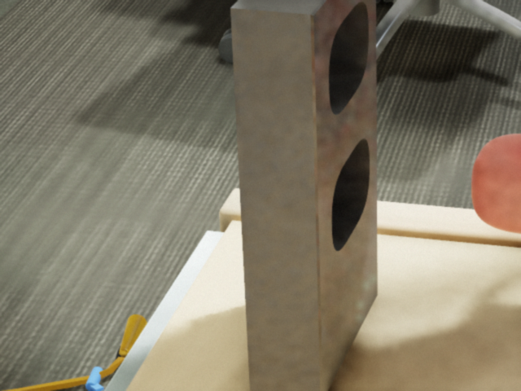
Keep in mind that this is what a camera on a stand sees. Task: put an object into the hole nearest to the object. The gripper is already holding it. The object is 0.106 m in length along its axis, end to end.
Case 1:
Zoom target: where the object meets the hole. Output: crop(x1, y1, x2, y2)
crop(241, 30, 521, 310)
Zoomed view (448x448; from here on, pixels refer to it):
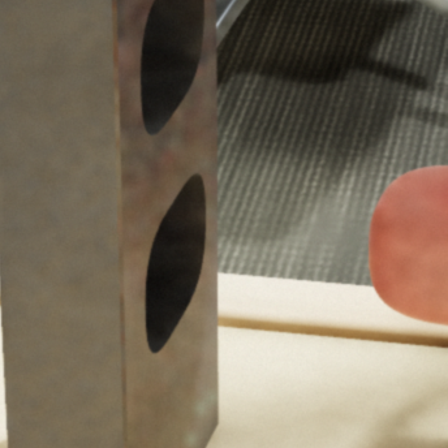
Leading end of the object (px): (371, 235)
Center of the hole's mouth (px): (176, 261)
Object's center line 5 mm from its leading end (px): (400, 238)
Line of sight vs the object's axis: 80 degrees
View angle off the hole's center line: 76 degrees
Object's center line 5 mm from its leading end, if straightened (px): (400, 238)
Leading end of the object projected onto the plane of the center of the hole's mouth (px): (174, 213)
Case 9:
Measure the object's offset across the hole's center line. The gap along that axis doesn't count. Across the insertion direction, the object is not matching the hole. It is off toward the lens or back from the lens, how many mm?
Toward the lens, 5.8 mm.
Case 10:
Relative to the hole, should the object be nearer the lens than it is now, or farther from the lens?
Farther
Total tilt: 0 degrees
